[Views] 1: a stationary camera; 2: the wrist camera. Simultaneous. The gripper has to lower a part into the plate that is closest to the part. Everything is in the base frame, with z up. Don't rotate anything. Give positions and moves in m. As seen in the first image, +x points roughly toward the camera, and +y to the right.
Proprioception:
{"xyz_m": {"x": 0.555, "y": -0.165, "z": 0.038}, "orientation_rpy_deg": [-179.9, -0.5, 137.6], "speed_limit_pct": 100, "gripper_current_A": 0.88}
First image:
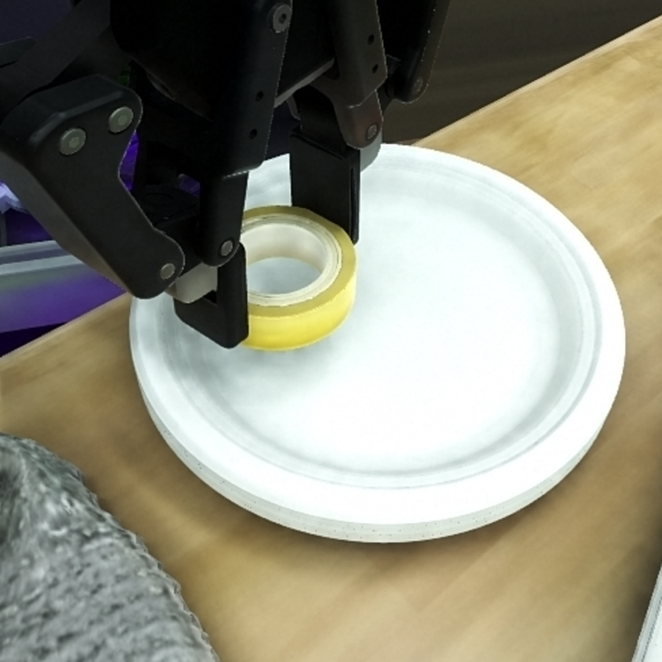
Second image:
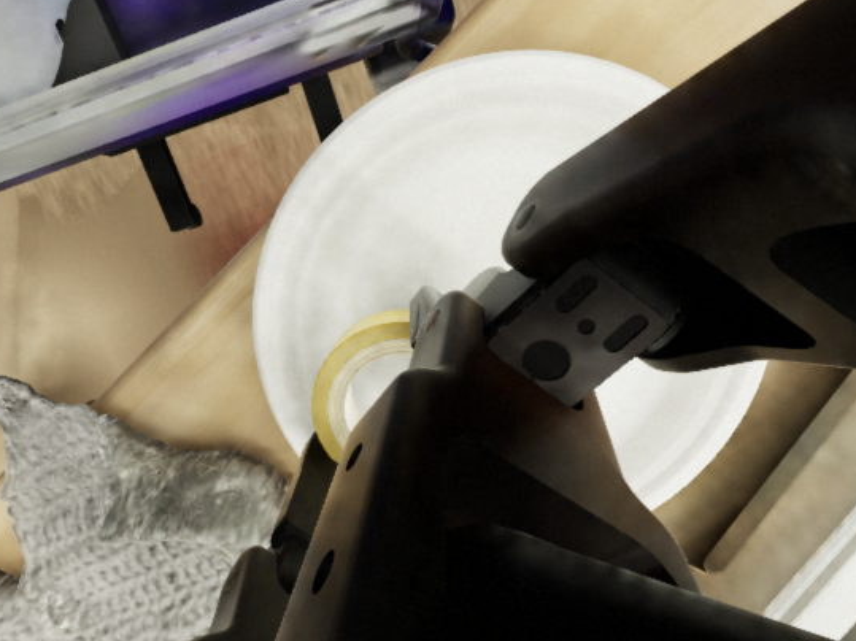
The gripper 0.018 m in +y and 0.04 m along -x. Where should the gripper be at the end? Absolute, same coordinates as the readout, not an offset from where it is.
{"x": 0.515, "y": -0.147, "z": 0.038}
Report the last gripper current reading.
0.88 A
